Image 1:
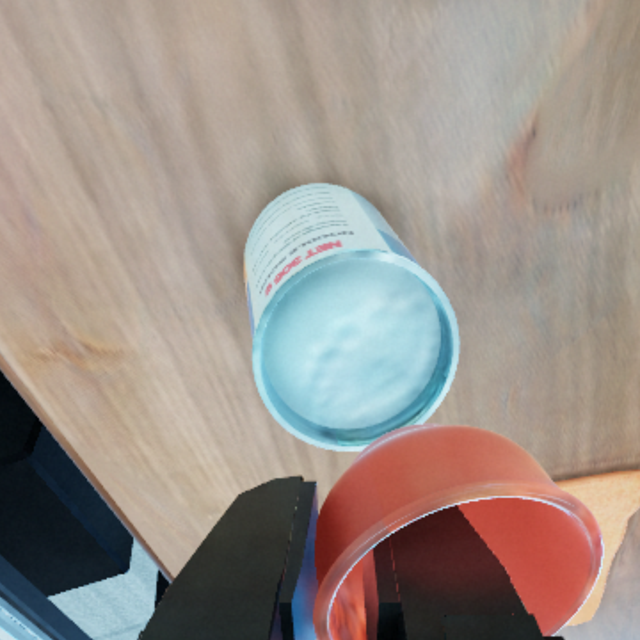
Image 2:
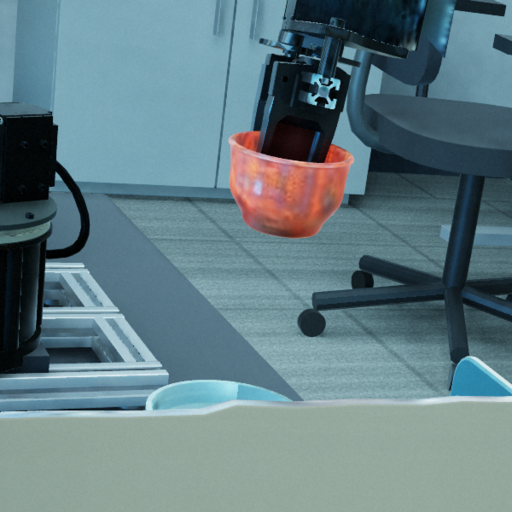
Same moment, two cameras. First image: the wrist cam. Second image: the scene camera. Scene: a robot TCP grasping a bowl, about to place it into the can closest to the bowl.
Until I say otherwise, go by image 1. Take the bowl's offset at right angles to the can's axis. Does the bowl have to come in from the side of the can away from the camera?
No
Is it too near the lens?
Yes
